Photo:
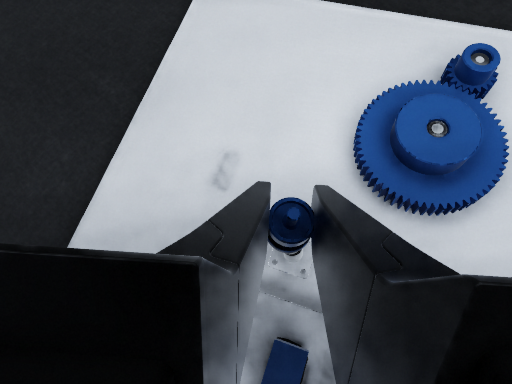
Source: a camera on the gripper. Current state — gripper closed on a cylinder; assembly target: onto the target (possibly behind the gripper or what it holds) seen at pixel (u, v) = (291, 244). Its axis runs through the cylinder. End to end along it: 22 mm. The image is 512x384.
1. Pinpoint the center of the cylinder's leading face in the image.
(287, 230)
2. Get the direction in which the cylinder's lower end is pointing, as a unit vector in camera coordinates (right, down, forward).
[0.01, 0.29, 0.96]
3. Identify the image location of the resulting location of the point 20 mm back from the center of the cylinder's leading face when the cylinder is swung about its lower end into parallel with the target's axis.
(284, 211)
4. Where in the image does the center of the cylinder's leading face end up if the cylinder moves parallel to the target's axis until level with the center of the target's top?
(291, 249)
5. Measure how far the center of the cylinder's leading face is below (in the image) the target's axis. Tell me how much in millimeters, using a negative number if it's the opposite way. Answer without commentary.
+2
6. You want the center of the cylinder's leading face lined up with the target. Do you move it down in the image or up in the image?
Up
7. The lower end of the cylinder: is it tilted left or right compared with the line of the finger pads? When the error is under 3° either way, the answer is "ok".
ok
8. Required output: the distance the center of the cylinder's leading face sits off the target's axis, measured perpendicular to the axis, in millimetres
2 mm
